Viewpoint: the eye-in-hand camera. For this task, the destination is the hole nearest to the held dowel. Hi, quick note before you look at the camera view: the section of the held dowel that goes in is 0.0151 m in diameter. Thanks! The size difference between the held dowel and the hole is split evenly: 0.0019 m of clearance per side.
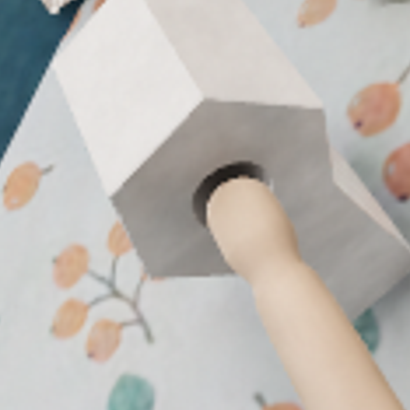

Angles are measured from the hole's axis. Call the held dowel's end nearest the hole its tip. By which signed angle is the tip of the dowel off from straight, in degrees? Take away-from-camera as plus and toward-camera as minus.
-15°
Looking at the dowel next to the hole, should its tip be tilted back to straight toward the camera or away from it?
Its tip should be tilted back away from the camera.
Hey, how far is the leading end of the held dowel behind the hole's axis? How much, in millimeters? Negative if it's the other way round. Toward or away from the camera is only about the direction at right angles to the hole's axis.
-8.3
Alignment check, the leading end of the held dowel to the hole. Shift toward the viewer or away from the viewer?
Away
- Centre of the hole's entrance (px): (232,197)
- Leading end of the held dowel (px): (227,186)
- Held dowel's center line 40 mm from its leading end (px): (319,348)
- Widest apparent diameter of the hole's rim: 87 px
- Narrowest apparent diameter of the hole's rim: 61 px
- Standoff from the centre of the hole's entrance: 4.7 mm
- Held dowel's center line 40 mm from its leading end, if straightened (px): (308,325)
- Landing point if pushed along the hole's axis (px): (219,172)
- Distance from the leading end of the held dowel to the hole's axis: 8.4 mm
